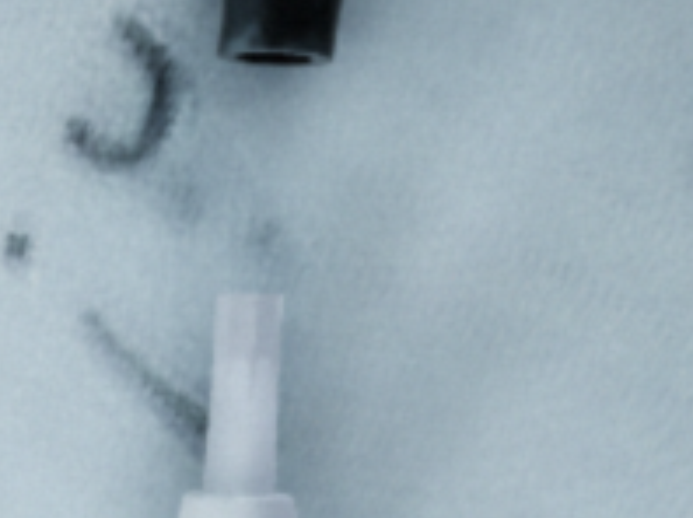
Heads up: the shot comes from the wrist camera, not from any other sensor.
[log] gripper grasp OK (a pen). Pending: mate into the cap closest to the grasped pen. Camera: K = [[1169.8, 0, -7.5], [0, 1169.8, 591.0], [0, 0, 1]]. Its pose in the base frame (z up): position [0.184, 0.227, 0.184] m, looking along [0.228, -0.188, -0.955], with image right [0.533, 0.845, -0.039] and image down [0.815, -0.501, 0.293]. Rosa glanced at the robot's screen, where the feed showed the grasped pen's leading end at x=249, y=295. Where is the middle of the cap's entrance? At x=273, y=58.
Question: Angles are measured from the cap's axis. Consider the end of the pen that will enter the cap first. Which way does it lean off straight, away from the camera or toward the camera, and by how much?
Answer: Away from the camera, 6°
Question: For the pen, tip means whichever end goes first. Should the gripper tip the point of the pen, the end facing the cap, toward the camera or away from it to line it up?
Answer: Toward the camera
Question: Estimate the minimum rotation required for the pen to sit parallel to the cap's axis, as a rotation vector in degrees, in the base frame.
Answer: [4, 6, -3]
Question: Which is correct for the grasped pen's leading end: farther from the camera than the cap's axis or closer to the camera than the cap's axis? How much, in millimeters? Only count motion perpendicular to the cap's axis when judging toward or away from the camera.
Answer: Hard to tell from this view: probably between 14 mm closer and 0 mm. A closer look or another angle would help.
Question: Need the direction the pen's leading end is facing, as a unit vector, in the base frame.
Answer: [-0.83, 0.54, -0.12]
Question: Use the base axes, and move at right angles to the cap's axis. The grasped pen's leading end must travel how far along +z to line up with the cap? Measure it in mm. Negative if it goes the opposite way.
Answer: -3
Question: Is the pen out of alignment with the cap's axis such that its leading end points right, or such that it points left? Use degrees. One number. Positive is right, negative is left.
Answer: -4
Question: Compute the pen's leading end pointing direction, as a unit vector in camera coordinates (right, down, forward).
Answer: [0.02, -0.98, -0.18]
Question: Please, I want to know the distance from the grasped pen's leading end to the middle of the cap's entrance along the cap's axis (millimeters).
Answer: 30 mm
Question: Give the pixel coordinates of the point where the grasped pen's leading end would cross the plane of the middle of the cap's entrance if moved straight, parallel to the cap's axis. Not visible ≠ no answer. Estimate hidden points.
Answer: x=281, y=55
